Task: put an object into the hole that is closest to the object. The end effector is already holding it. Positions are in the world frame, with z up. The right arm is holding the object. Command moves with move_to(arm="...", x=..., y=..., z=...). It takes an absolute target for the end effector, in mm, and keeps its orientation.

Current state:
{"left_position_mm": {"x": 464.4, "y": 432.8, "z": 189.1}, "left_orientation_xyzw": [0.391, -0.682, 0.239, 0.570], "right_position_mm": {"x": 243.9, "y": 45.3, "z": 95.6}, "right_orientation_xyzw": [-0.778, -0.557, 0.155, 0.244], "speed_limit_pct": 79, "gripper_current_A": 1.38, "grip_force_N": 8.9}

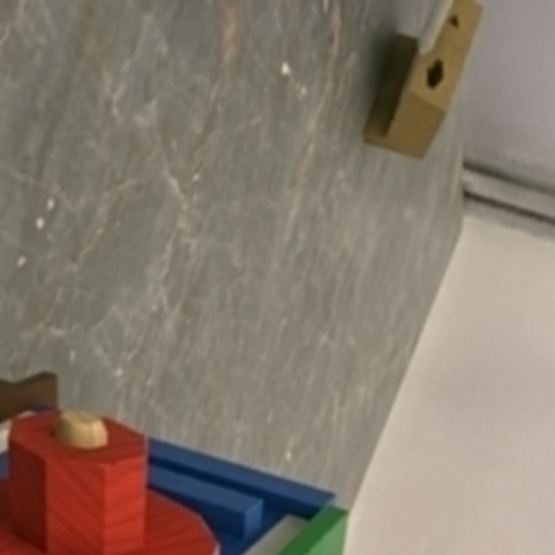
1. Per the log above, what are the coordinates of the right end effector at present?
{"x": 243.9, "y": 45.3, "z": 95.6}
